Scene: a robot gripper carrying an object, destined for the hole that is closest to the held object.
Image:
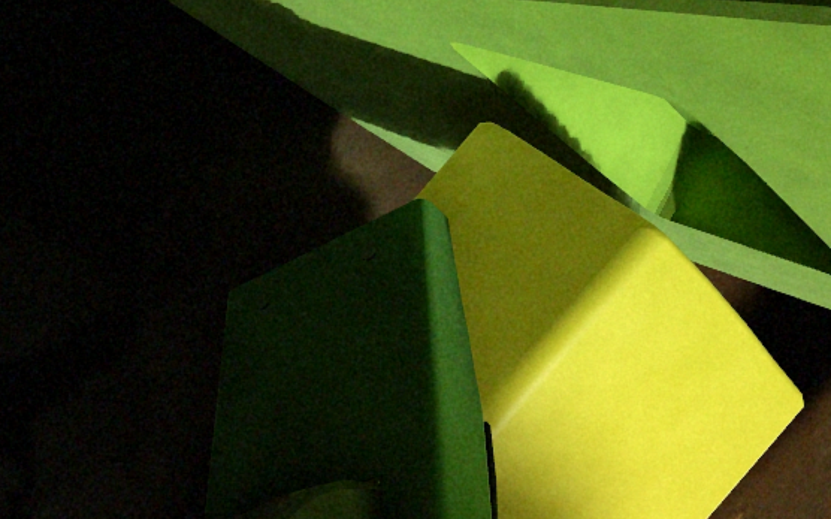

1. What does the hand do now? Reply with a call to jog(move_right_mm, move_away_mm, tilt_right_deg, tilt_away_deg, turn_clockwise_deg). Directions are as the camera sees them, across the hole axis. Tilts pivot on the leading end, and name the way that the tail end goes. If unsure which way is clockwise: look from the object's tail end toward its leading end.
jog(-2.9, -6.3, 12, 1, 0)
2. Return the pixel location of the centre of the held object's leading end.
(653, 260)
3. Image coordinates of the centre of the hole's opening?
(662, 169)
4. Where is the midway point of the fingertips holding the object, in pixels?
(458, 341)
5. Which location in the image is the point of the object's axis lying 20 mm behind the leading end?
(516, 426)
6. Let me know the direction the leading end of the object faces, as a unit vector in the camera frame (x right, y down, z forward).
[0.63, -0.78, -0.04]
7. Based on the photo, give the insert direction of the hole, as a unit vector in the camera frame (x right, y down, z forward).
[0.46, -0.89, 0.01]
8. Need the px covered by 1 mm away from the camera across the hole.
2.7
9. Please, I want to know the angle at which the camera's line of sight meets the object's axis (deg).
81°
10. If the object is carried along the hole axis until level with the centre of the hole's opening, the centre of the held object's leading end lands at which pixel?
(686, 197)
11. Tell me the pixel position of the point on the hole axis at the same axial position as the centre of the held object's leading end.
(627, 237)
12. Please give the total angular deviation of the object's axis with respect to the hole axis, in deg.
12°
